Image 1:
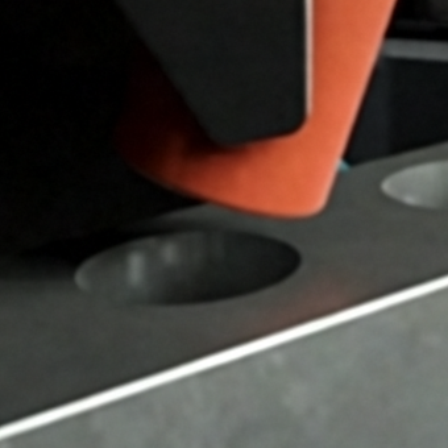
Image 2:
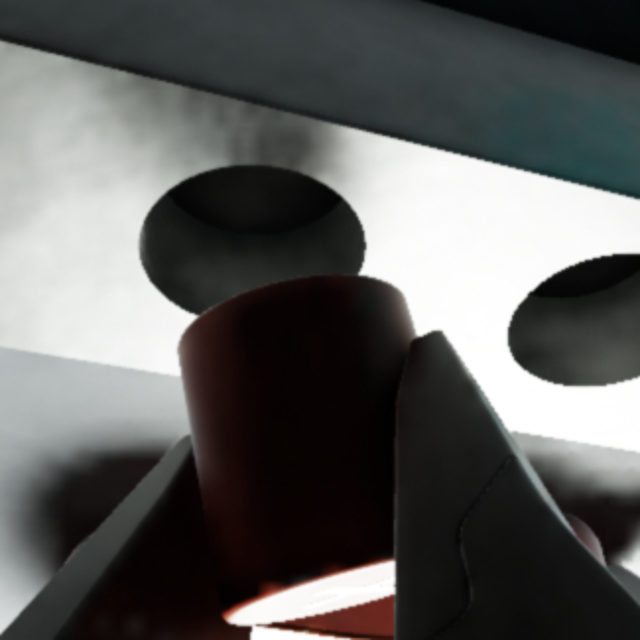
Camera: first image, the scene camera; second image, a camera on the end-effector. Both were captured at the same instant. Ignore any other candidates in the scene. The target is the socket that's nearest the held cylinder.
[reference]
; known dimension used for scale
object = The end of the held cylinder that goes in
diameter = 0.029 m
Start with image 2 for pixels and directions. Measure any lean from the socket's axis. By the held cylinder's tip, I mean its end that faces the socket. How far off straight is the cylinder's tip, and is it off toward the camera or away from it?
18.5°, toward the camera
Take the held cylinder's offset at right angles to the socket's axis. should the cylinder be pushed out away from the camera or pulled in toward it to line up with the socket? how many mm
pulled in toward the camera, 2 mm
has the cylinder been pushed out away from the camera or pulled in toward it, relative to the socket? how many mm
pushed out away from the camera, 2 mm
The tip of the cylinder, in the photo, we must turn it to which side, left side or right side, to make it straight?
right
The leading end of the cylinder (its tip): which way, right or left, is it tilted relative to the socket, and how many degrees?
Left, 11.8°
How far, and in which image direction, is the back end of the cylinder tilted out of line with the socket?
11.8° to the right
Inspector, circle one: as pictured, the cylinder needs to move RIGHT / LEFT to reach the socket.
Left
